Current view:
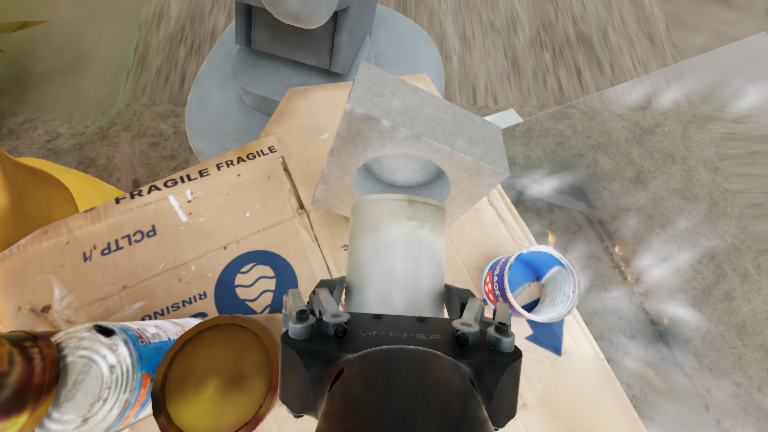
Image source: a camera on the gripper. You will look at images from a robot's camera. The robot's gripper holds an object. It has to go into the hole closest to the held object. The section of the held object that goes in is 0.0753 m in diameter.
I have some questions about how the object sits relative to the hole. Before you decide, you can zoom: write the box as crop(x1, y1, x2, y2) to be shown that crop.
crop(260, 70, 520, 330)
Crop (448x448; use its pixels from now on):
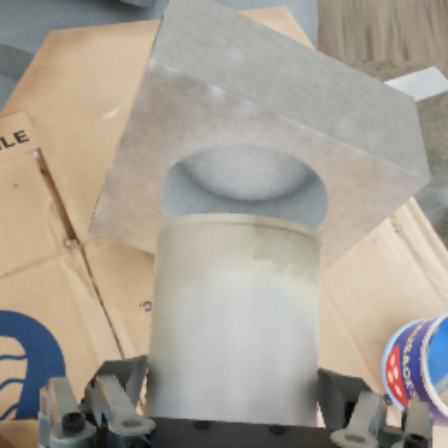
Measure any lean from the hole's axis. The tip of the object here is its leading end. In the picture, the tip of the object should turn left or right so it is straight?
right
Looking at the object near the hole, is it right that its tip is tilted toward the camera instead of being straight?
Yes
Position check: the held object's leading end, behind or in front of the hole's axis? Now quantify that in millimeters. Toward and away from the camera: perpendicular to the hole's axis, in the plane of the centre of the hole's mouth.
Behind, 3.1 mm
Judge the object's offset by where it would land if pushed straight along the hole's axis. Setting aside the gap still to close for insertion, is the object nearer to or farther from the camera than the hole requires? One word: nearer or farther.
farther
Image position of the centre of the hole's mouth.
[242, 205]
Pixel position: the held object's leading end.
[237, 236]
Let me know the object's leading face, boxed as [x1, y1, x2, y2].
[154, 213, 322, 253]
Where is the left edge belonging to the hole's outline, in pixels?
[160, 197]
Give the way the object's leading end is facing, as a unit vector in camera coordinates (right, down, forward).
[0.07, -0.98, 0.20]
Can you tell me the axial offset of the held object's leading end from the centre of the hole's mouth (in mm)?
16.0 mm
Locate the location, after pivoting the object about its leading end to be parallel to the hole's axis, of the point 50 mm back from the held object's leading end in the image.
[227, 335]
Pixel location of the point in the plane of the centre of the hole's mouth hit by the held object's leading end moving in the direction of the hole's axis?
[240, 209]
